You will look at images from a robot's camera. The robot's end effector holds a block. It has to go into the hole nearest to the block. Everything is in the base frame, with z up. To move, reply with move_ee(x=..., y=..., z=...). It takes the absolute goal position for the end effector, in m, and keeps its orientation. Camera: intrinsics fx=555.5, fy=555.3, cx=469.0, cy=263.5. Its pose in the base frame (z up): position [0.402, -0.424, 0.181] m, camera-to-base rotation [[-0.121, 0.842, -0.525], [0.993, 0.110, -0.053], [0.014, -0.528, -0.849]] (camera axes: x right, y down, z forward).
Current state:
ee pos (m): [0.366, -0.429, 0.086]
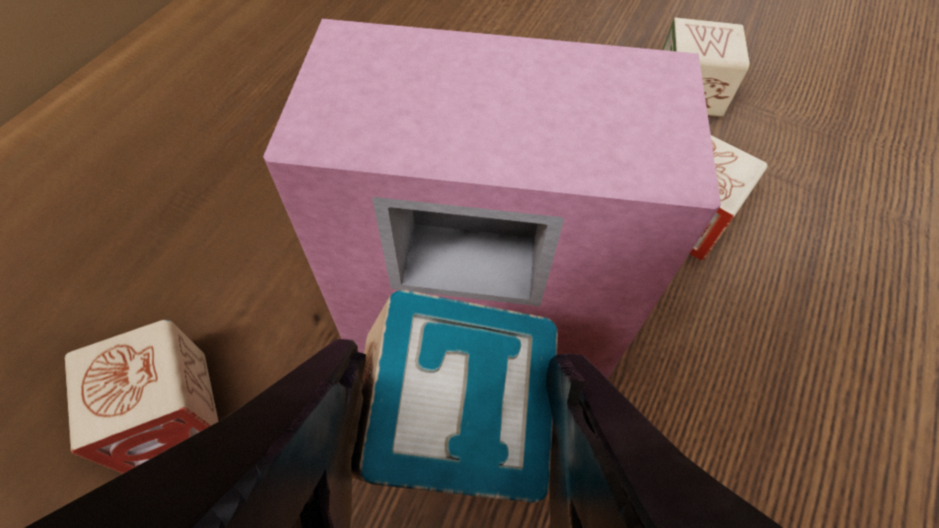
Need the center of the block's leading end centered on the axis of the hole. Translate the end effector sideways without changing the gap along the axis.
move_ee(x=0.366, y=-0.429, z=0.082)
